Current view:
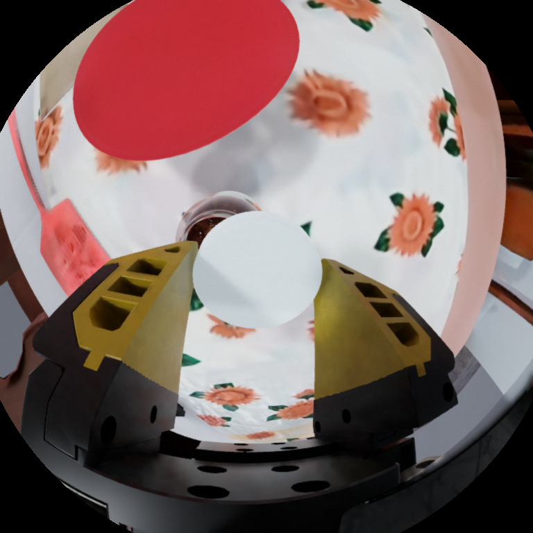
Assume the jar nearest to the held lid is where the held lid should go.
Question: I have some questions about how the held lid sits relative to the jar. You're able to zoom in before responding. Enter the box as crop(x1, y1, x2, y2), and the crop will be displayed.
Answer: crop(140, 160, 420, 440)
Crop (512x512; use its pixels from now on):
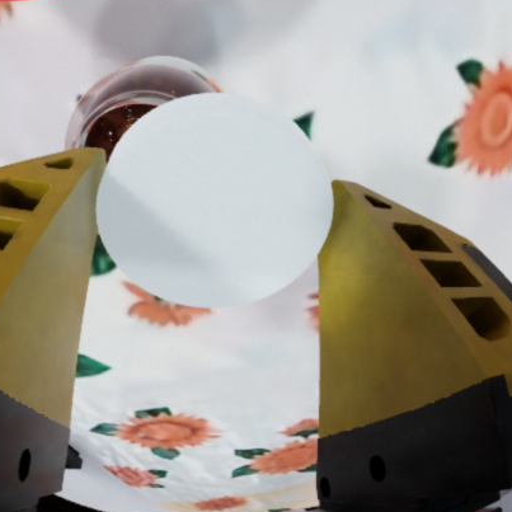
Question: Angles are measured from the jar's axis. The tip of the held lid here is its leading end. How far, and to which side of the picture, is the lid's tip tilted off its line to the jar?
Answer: 2° to the left
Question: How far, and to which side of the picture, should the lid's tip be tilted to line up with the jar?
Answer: 2° to the right
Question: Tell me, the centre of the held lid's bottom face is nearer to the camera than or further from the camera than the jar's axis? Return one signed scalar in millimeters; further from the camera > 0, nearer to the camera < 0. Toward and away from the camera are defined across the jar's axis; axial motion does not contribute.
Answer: -7.7
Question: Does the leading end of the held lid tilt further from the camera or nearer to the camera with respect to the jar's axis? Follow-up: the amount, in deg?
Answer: Nearer, 5°
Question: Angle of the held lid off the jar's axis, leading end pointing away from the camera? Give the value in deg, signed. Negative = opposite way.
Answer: -5
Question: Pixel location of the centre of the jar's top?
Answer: [141, 176]
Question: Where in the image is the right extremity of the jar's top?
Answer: [220, 189]
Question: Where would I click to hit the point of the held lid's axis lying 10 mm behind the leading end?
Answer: [216, 224]
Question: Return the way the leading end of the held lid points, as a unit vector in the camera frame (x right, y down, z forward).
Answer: [-0.08, -0.52, 0.85]
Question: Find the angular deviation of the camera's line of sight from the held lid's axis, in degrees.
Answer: 32°
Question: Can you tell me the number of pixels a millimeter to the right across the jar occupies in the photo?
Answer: 3.1
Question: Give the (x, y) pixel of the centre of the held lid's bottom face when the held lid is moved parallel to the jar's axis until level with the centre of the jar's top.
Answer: [212, 165]
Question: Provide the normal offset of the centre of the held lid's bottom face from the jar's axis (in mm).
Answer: 22.8 mm
